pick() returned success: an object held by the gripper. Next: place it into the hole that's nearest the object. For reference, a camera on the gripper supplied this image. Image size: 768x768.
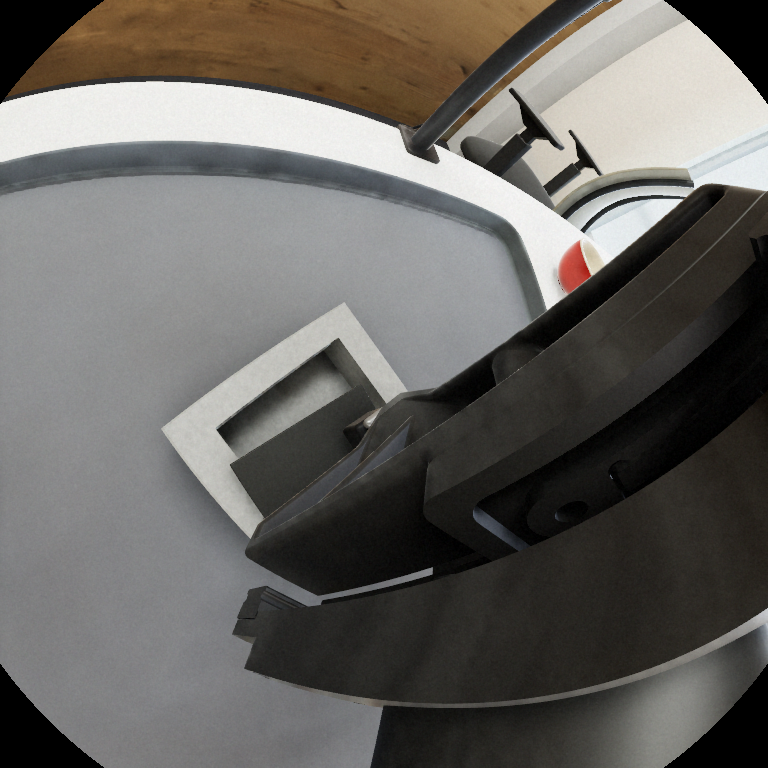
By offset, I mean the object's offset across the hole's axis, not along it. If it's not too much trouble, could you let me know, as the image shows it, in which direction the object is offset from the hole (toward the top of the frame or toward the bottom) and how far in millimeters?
Toward the bottom of the frame, 21 mm
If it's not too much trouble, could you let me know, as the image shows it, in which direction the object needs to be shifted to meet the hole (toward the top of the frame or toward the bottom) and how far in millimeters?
Toward the top of the frame, 21 mm
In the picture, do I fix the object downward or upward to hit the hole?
Fix it upward in the picture.
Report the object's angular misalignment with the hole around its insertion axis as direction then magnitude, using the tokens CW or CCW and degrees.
CW 8
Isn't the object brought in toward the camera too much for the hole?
No
